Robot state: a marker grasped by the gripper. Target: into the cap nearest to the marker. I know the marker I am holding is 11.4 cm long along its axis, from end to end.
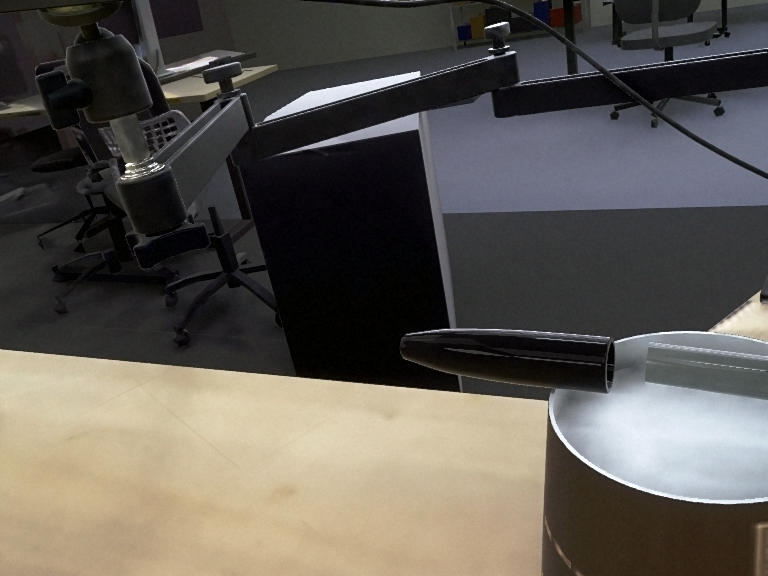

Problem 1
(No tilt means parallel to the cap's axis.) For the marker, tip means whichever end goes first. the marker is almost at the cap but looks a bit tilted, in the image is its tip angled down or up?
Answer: its tip is angled up.
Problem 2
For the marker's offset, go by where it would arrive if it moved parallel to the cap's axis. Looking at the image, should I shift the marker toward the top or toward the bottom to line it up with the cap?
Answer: Shift it toward the bottom of the image.
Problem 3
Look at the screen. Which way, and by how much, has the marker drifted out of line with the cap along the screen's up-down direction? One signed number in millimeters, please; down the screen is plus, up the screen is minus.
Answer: -1.5 mm
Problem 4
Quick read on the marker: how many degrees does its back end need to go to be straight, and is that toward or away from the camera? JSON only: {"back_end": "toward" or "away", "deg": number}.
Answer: {"back_end": "toward", "deg": 3}
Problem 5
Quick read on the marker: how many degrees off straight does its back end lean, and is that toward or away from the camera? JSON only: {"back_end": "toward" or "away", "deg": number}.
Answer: {"back_end": "away", "deg": 3}
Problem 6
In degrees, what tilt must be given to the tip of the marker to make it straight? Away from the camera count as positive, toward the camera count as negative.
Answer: +3°
